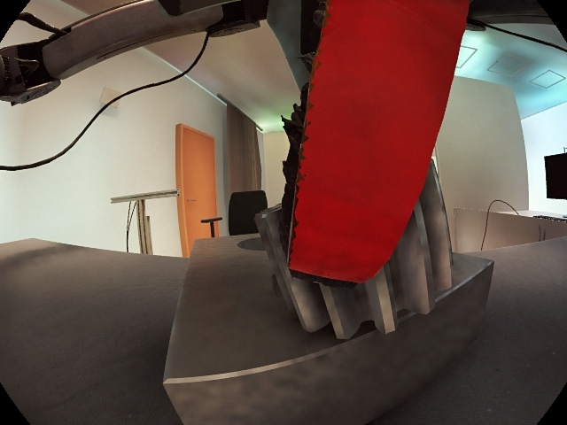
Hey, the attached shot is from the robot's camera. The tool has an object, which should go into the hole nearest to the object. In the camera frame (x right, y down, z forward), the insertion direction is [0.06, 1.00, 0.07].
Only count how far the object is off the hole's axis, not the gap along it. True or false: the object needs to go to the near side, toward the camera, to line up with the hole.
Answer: False
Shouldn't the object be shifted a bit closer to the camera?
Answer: No
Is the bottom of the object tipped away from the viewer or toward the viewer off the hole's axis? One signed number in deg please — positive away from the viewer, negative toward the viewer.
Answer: 6
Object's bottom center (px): (370, 282)
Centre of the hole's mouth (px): (337, 277)
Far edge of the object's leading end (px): (364, 253)
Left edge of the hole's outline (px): (272, 275)
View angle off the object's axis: 62°
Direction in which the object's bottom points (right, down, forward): [0.33, 0.94, 0.08]
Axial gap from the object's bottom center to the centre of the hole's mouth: 6 mm
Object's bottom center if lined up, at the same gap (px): (337, 260)
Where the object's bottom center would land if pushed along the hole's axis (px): (369, 303)
